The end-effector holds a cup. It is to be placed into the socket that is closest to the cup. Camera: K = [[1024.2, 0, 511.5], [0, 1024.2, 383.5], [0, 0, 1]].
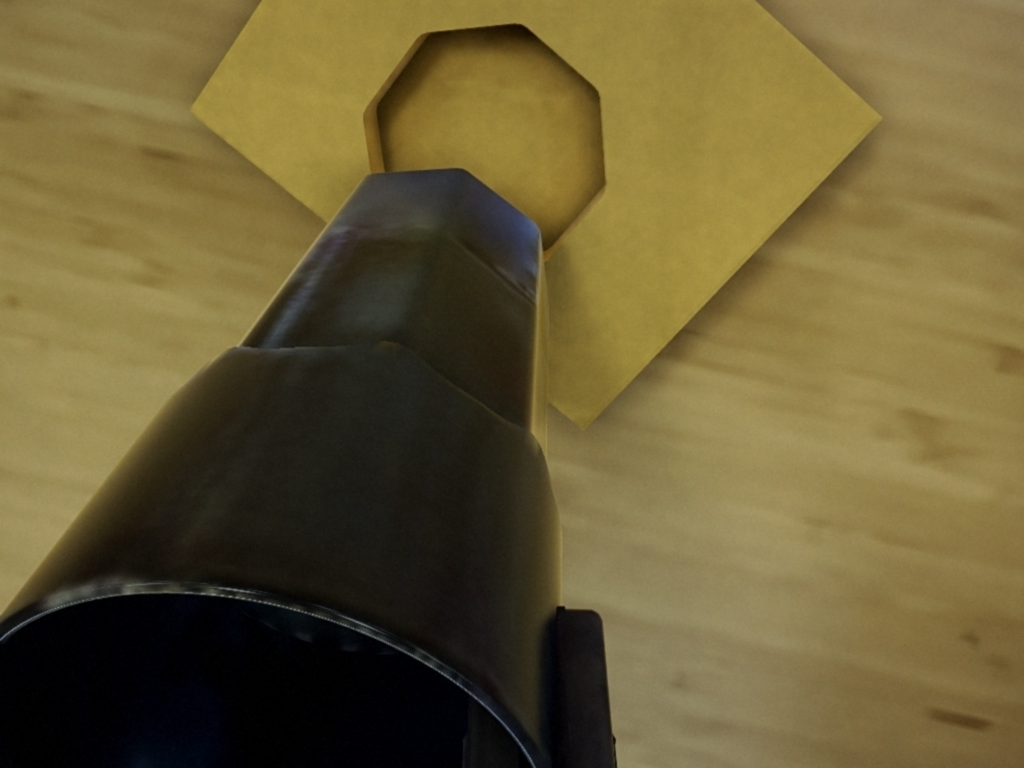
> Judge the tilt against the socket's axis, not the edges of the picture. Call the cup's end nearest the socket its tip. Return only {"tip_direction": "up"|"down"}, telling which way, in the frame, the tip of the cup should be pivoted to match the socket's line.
{"tip_direction": "down"}
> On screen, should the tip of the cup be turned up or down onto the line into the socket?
down
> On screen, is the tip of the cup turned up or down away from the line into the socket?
up
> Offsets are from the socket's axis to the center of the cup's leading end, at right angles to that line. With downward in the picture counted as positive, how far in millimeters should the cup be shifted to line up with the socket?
-24.6 mm
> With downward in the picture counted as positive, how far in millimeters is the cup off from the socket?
+24.6 mm
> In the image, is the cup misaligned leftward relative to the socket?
Yes
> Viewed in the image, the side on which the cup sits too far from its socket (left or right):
Left
